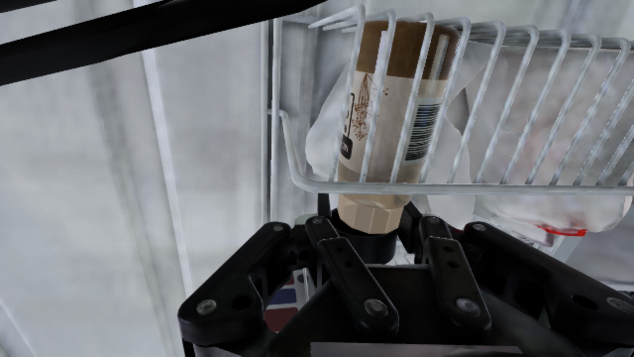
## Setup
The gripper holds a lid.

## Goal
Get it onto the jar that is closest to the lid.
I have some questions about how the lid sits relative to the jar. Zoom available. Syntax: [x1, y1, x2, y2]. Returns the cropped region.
[300, 130, 440, 270]
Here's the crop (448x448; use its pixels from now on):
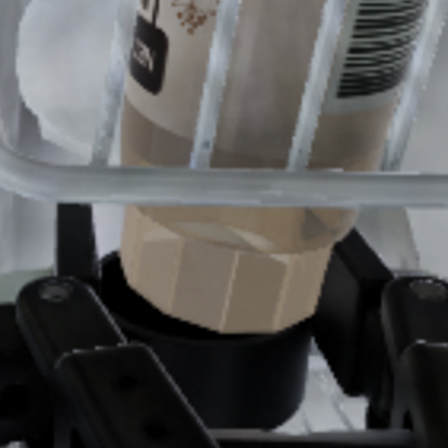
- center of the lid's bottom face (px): (197, 285)
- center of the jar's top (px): (218, 271)
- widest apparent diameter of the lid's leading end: 233 px
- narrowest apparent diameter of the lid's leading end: 107 px
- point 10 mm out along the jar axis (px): (208, 313)
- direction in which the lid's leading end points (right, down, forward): [0.00, -0.94, -0.33]
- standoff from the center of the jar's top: 4.1 mm
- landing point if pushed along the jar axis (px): (200, 268)
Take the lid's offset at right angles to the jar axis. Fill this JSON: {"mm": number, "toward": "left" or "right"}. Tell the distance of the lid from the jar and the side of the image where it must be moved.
{"mm": 3.3, "toward": "right"}
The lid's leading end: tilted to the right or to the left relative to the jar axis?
left
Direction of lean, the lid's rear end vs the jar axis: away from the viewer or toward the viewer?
toward
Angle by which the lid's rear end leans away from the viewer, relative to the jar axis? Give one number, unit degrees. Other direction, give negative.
-6
